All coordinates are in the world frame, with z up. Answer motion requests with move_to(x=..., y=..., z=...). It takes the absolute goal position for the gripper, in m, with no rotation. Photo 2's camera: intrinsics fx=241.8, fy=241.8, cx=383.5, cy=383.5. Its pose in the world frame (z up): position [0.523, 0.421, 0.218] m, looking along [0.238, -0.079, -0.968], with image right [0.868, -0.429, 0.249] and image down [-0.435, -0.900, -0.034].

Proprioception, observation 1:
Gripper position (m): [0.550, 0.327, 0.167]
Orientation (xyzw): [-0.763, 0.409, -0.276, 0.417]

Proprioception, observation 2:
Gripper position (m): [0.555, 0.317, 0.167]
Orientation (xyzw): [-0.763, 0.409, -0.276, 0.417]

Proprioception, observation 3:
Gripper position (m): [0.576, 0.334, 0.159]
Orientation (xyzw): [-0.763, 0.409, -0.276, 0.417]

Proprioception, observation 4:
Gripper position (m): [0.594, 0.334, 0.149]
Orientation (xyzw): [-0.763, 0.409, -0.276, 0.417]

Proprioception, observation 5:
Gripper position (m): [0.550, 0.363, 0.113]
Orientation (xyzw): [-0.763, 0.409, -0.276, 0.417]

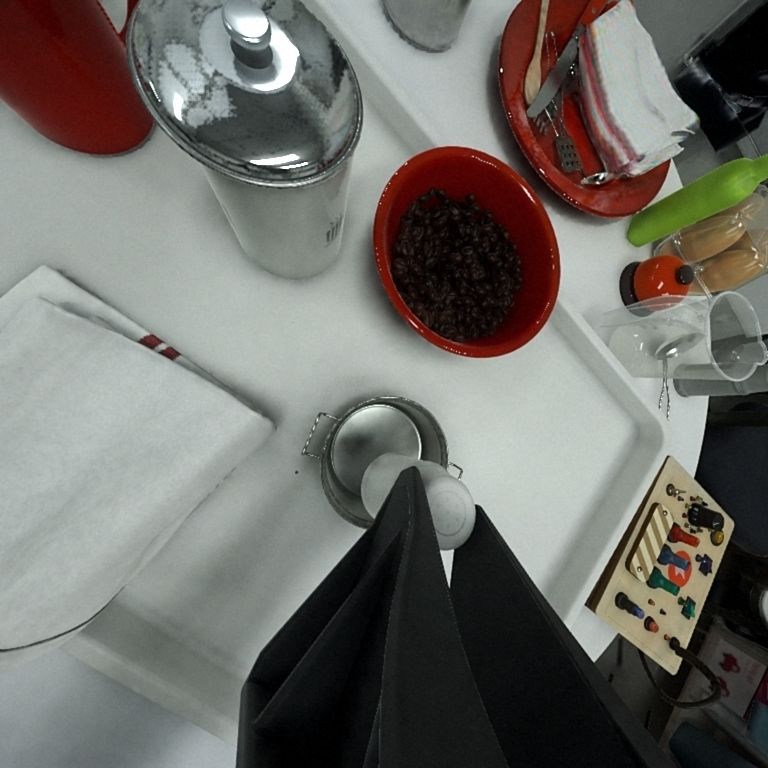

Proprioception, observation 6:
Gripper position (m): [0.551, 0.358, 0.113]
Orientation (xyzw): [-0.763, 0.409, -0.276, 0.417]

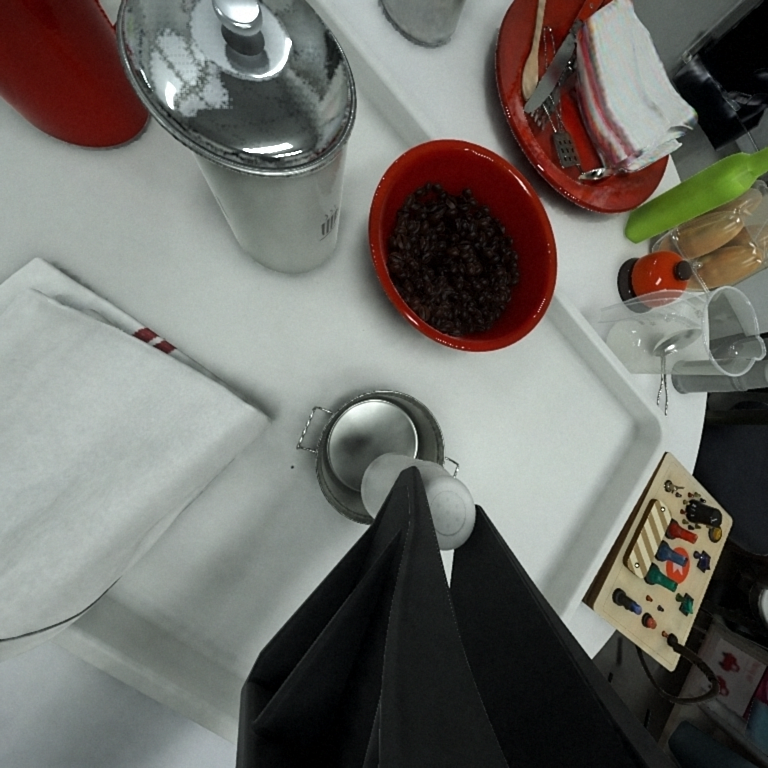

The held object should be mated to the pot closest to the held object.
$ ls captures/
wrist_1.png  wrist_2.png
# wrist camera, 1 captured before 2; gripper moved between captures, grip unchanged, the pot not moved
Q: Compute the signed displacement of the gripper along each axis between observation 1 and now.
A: [0.001, 0.031, -0.054]
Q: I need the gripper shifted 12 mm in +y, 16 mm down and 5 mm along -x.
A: move_to(x=0.546, y=0.370, z=0.097)
